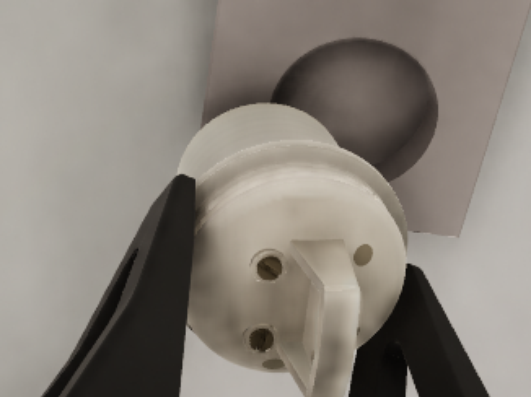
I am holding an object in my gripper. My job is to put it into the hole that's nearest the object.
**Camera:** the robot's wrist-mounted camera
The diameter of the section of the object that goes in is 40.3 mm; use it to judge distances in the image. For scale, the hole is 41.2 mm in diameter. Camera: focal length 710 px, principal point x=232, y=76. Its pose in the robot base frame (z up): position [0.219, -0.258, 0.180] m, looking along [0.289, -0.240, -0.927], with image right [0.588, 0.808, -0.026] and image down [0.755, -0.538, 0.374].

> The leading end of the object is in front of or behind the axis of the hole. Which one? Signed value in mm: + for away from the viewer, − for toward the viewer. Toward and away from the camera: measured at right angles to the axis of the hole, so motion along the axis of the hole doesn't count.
8.1

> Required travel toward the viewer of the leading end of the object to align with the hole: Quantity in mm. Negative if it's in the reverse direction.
8.1

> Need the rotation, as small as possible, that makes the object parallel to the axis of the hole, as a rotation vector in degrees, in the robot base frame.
[9, -4, 0]

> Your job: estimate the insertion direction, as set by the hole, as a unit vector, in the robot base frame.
[0.00, 0.00, -1.00]

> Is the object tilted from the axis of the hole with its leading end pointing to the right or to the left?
left

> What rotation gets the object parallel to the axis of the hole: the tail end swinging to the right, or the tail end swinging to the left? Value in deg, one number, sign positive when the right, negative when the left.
-9

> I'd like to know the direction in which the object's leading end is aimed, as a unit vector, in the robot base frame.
[-0.06, -0.15, -0.99]

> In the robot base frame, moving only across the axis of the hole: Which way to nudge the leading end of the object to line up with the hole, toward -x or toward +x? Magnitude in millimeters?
3.5 mm +x

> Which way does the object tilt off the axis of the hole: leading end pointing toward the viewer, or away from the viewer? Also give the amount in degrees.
1 degree away
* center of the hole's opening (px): x=352, y=117
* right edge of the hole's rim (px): x=438, y=105
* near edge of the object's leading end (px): x=245, y=103
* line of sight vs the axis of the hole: 26 degrees
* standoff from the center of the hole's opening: 9.5 mm
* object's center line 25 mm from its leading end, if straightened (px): x=261, y=241
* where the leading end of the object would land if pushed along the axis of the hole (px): x=259, y=160
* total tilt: 9 degrees
